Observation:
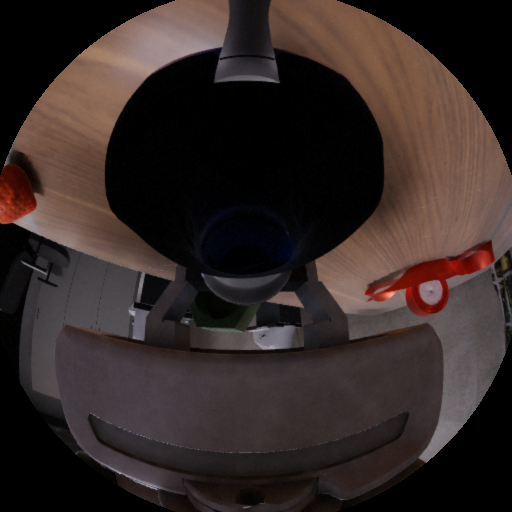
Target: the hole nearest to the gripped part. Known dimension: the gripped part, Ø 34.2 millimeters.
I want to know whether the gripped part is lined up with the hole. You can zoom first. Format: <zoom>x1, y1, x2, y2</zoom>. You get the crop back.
<zoom>110, 80, 380, 350</zoom>
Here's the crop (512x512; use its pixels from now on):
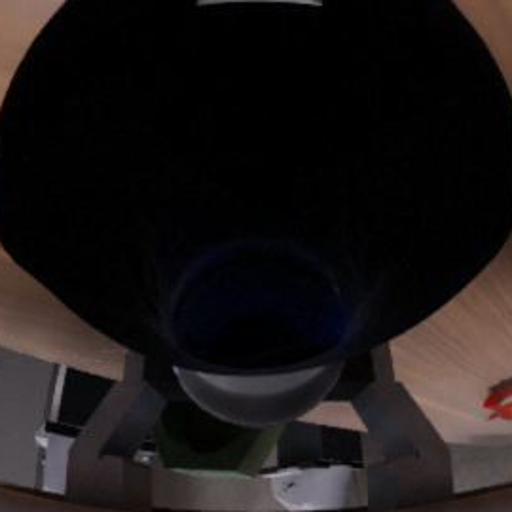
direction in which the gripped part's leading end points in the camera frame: [-0.05, 0.24, 0.97]
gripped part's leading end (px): (258, 374)
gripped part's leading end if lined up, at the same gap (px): (183, 389)
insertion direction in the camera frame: [0.12, 0.46, 0.88]
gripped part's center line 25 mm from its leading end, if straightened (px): (243, 341)

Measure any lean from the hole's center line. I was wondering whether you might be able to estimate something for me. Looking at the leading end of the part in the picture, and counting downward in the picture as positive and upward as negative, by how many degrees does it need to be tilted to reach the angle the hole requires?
+13°

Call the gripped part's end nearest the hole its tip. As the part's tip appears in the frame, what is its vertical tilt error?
Tip tilted up
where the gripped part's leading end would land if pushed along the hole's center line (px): (268, 393)
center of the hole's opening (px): (203, 406)

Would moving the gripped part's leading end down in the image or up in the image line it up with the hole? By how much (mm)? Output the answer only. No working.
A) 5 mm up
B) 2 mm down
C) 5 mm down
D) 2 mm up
C

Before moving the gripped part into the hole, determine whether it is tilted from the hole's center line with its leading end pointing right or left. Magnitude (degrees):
10 degrees left

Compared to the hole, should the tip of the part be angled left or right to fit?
Right.
